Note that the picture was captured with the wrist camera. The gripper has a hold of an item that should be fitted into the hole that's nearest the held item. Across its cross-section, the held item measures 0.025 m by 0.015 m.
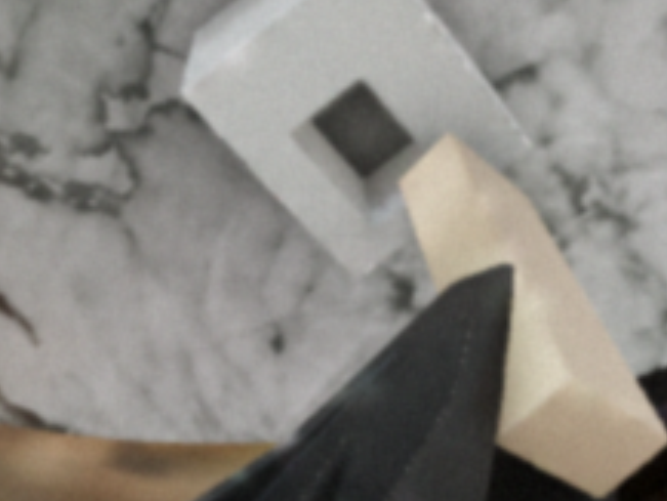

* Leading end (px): (464, 189)
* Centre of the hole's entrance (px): (367, 155)
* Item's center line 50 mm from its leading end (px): (535, 338)
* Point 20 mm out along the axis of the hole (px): (378, 196)
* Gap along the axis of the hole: 0.013 m
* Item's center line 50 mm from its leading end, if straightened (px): (527, 323)
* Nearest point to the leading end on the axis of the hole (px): (374, 181)
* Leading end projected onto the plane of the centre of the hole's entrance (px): (452, 163)
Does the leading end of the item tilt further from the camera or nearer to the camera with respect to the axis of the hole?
Nearer
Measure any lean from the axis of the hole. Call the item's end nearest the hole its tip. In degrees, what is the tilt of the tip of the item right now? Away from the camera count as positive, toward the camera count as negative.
-4°
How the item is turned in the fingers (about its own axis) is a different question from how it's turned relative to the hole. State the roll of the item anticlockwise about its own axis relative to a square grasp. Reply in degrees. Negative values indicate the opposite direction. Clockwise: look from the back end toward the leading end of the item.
7
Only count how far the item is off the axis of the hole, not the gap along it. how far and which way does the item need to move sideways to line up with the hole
17 mm left
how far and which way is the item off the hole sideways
17 mm right
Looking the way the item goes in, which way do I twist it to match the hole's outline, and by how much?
Clockwise, 9°
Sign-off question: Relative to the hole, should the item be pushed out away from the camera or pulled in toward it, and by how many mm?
In toward the camera, 9 mm
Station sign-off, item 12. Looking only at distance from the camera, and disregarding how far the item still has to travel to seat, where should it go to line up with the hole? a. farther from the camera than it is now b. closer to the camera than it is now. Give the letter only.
b
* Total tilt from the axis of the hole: 4°
